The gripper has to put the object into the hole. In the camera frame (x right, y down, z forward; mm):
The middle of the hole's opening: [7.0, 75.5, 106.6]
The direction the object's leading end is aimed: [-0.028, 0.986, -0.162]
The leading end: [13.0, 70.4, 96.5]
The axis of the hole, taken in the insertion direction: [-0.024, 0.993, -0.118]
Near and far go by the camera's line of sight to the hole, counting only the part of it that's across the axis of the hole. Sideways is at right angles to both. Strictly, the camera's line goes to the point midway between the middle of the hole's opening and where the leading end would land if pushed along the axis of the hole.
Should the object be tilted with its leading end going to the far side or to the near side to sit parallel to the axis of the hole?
far side
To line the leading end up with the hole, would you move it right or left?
left
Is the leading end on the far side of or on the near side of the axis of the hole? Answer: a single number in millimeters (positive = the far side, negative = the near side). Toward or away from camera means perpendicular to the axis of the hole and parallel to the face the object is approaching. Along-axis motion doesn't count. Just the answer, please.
-10
